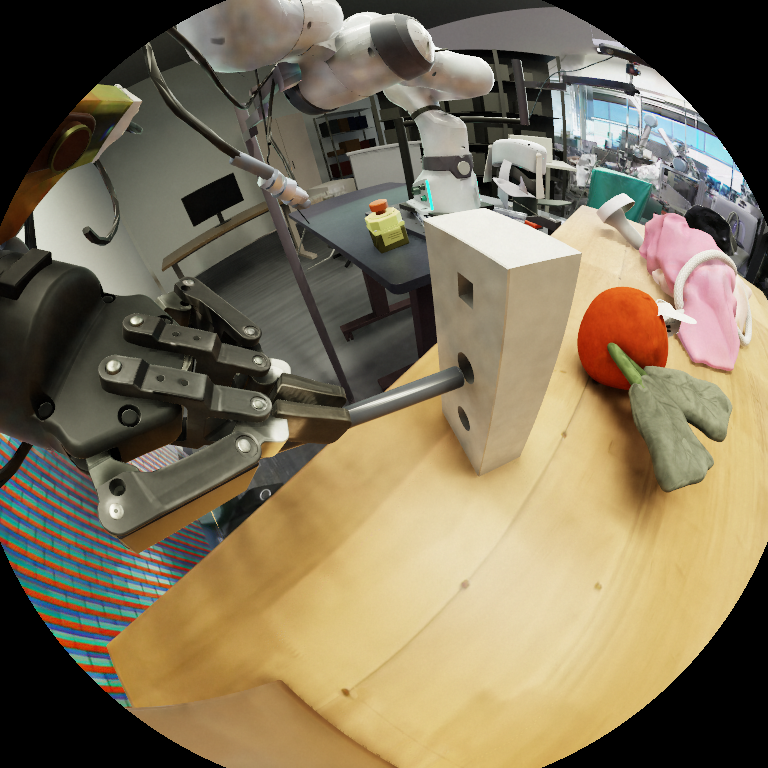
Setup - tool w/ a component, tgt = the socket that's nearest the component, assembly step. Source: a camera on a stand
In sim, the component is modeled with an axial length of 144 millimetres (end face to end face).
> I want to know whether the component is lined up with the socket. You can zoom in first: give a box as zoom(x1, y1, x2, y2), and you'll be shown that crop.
zoom(390, 320, 510, 440)
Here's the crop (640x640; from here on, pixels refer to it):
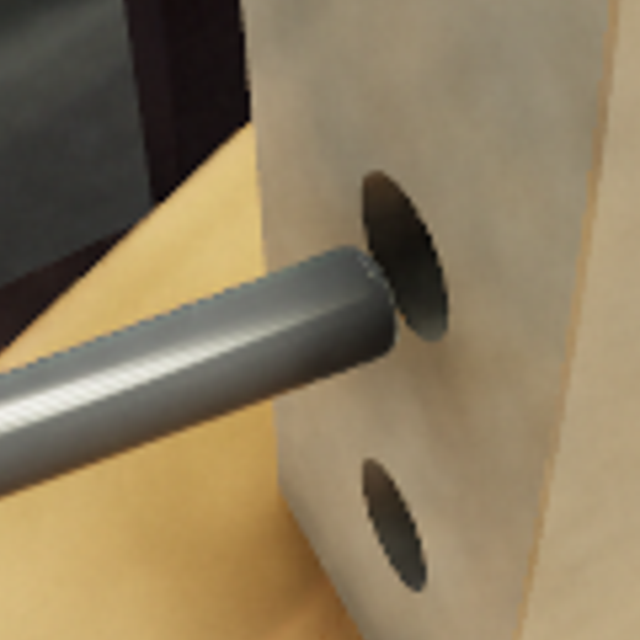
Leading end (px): [382, 294]
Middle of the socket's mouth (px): [403, 257]
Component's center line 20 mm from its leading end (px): [185, 368]
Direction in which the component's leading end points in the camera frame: [0.94, -0.35, -0.03]
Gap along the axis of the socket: 2.5 mm
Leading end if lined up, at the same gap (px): [379, 266]
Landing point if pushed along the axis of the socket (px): [405, 285]
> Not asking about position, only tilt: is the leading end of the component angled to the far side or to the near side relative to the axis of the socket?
Near side
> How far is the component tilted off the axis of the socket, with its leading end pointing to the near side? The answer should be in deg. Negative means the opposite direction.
5.4
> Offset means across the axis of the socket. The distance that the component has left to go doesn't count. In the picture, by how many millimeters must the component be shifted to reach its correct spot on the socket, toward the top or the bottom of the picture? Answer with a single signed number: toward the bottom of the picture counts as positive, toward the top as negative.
-2.5 mm
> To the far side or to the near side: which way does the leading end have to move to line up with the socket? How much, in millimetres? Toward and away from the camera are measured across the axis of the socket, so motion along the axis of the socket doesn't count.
2.3 mm to the near side
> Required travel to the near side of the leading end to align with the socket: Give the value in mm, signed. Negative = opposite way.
2.3
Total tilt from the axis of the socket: 5.4 degrees
